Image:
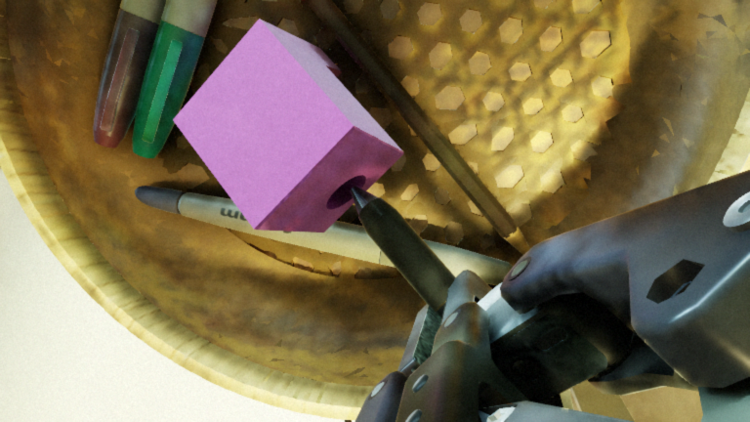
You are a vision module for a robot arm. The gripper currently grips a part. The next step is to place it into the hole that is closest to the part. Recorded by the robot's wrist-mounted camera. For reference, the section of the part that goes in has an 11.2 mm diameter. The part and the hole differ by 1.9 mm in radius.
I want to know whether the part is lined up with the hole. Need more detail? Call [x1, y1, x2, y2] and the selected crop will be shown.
[300, 120, 470, 290]
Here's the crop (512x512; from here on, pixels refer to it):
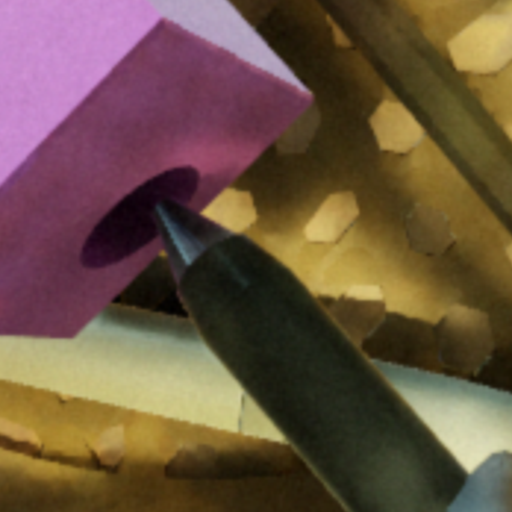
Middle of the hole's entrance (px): (140, 218)
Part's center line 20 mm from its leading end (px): (286, 352)
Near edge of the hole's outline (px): (122, 198)
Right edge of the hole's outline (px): (198, 170)
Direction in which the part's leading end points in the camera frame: [-0.62, -0.73, 0.29]

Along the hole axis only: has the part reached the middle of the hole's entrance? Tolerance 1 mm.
Yes
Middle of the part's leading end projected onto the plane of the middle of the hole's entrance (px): (158, 202)

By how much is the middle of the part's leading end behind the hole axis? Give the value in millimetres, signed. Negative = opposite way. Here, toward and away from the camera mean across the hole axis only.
0
